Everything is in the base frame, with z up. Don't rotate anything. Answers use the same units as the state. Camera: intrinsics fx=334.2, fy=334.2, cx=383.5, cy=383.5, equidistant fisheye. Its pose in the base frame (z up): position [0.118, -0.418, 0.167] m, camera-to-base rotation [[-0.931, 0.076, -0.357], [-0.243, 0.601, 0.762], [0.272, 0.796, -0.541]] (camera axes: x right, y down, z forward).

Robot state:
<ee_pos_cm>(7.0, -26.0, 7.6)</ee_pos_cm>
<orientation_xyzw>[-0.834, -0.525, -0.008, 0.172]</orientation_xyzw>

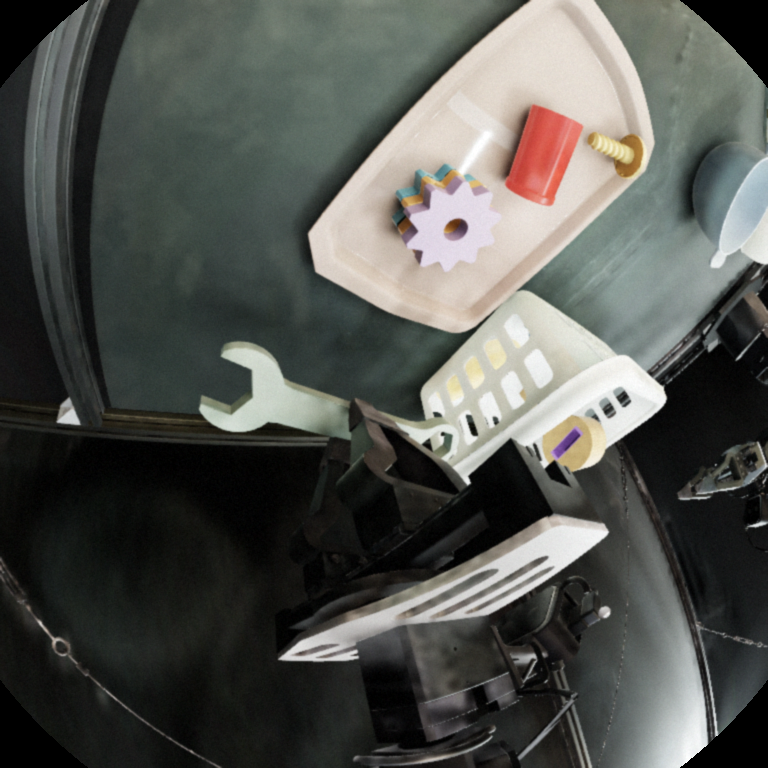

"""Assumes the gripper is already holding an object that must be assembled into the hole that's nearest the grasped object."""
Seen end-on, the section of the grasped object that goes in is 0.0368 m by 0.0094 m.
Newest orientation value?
[-0.834, -0.525, -0.008, 0.172]
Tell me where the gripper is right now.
(7.0, -26.0, 7.6)
